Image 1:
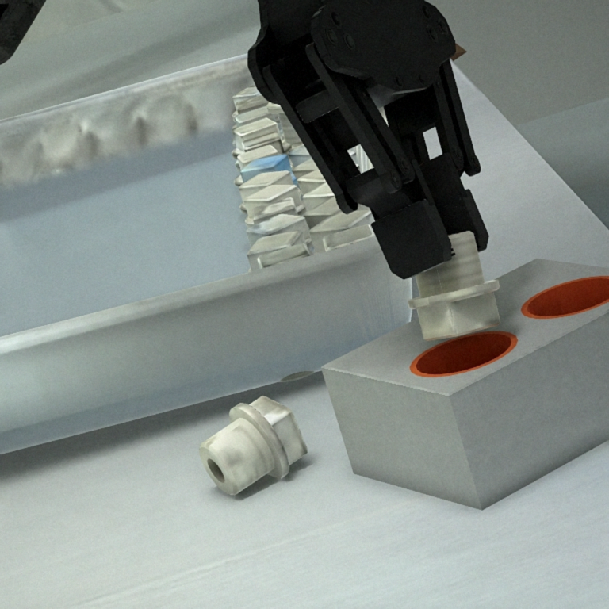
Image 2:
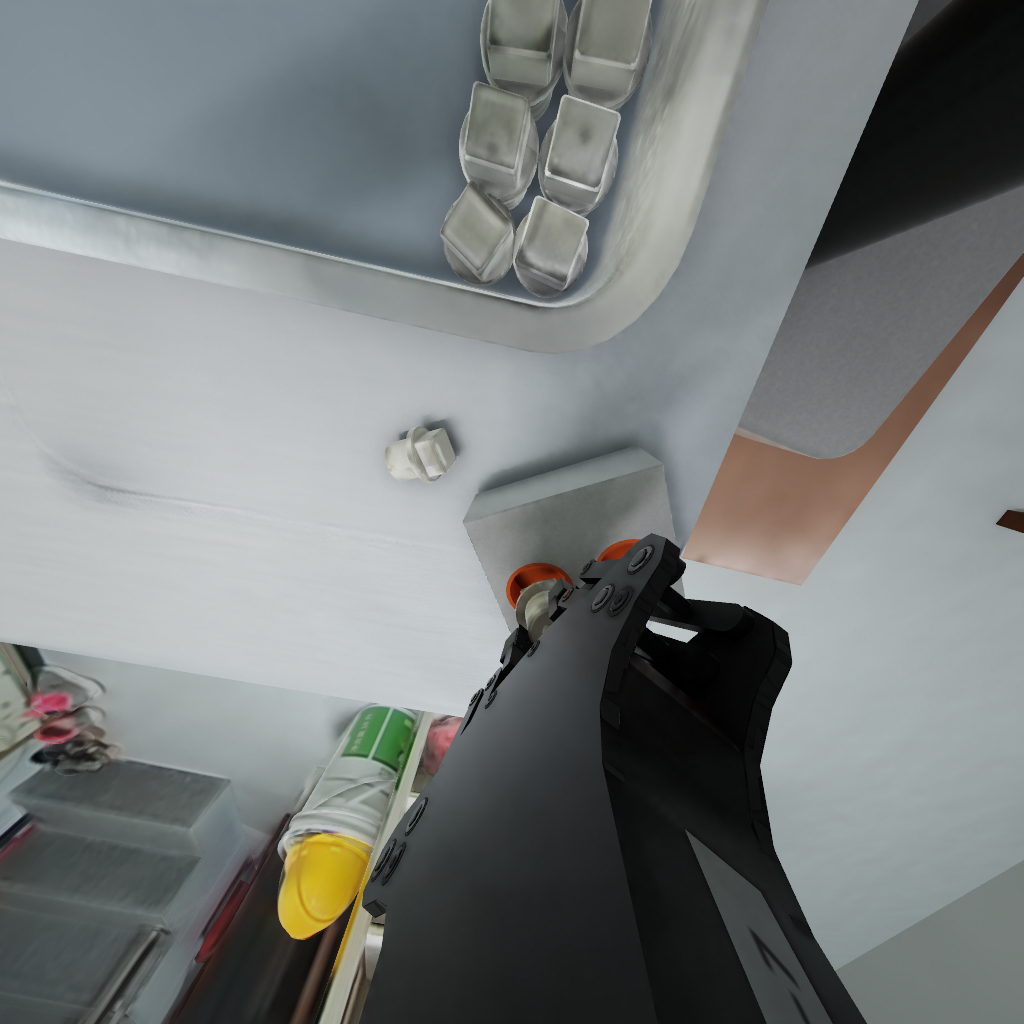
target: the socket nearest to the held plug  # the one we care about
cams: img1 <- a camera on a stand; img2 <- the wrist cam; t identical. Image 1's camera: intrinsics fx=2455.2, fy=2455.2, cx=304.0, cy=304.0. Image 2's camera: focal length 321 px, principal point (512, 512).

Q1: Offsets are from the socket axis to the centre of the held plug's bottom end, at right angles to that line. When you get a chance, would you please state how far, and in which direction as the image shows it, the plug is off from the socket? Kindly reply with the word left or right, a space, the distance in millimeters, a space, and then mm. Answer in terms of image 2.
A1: right 1.6 mm

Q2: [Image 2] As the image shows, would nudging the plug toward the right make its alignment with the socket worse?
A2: Yes

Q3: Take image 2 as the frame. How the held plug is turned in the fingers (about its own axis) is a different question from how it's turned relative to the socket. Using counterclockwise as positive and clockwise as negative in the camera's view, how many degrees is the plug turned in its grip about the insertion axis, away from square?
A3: -30.1°

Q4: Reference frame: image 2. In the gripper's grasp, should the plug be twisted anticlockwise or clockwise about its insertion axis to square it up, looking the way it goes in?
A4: Anticlockwise

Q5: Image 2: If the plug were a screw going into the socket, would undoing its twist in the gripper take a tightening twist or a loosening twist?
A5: It would take a loosening twist of 30.1 degrees.

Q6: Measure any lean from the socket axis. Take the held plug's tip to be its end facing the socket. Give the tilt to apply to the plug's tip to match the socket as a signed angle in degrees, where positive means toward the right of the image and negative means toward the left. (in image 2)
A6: +7.3°

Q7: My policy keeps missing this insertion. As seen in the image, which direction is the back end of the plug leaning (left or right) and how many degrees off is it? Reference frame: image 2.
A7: Right, 7.3 degrees

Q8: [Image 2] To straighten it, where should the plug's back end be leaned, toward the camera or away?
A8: It should be leaned away from the camera.

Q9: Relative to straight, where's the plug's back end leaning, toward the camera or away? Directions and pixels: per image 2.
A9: It's leaning toward the camera.
